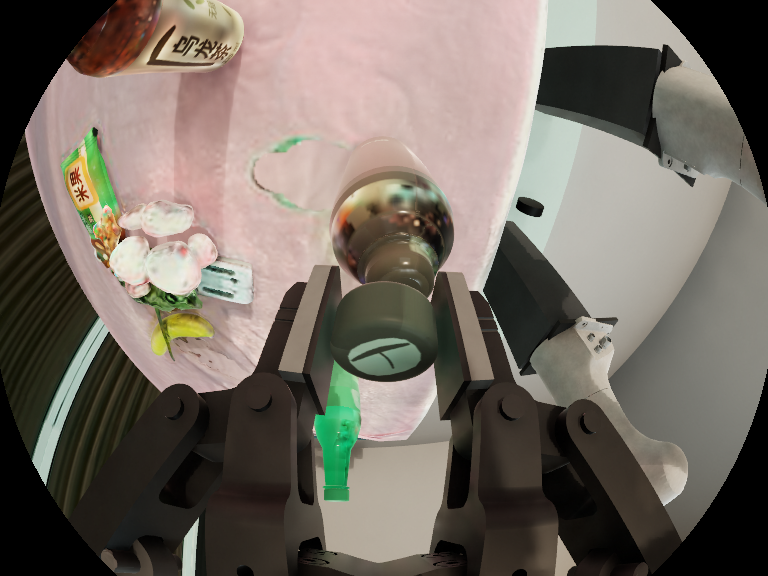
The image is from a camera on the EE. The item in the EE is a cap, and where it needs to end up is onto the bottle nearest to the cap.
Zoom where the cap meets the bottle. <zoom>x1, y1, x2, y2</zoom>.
<zoom>260, 170, 470, 380</zoom>
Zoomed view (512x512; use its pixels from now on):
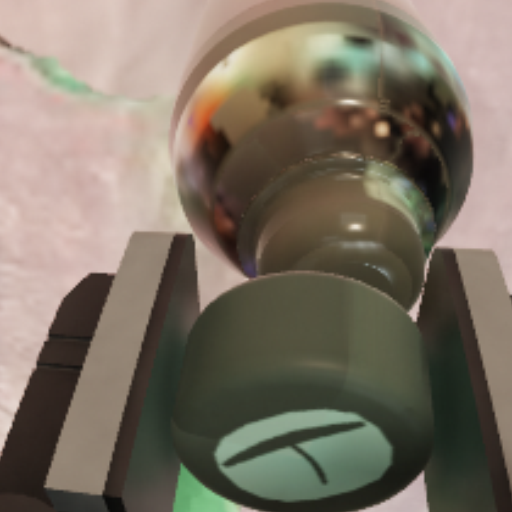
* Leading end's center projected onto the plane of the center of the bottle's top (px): (298, 272)
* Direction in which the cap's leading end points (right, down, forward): [0.02, -0.66, 0.75]
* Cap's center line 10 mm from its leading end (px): (306, 421)

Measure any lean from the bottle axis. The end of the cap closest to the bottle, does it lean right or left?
It leans right.

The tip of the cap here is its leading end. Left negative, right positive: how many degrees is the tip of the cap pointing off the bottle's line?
5.1°

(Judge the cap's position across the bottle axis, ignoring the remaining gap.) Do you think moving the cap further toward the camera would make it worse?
Yes

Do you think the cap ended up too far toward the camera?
Yes
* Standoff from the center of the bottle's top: 16.3 mm
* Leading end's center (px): (307, 356)
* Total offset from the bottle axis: 8.9 mm
